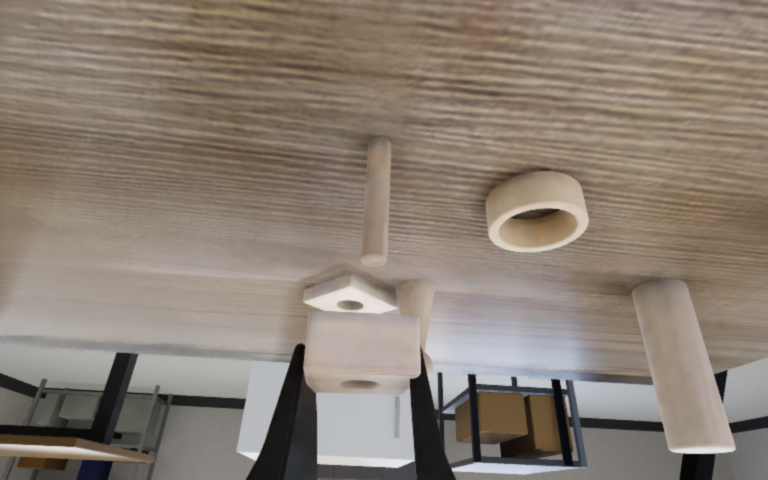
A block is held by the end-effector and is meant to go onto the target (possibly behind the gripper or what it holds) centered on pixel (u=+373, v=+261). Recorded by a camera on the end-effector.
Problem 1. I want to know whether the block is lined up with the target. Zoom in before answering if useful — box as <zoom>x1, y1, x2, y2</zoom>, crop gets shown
<zoom>270, 240, 470, 440</zoom>
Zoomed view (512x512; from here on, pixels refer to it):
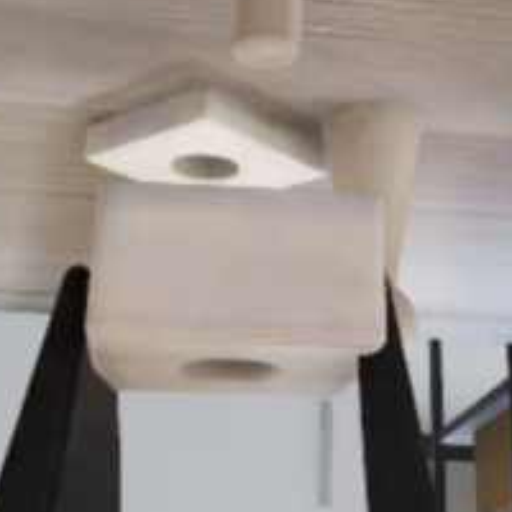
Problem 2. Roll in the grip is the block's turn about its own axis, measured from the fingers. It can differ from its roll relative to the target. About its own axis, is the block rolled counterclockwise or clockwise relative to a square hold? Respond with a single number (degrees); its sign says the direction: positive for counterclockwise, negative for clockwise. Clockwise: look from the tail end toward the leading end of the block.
-11
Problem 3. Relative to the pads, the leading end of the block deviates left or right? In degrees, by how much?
1 degree left
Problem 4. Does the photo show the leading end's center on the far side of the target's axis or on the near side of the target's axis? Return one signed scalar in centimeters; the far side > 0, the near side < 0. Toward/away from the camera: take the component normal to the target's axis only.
-0.29
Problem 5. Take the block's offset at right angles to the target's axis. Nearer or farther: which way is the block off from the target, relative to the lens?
Nearer
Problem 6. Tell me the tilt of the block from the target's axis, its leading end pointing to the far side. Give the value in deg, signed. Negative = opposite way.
-1
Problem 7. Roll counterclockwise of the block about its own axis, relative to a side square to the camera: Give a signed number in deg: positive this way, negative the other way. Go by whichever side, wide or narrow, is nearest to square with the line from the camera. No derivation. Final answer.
-4
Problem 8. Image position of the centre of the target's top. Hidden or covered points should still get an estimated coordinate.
(265, 54)
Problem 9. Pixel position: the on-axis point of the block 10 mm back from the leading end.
(230, 316)
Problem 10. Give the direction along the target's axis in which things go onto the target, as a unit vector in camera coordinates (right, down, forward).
[0.03, -0.87, 0.50]
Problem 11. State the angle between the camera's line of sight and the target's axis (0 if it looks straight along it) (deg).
63
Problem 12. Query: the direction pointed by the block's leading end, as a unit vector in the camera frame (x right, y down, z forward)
[0.00, -0.87, 0.49]
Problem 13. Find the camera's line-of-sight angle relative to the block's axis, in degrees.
72
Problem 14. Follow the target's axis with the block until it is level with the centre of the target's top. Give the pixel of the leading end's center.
(244, 42)
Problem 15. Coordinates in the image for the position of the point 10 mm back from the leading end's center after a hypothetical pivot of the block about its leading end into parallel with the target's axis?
(227, 315)
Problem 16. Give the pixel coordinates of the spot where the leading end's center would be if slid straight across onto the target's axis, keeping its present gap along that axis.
(256, 237)
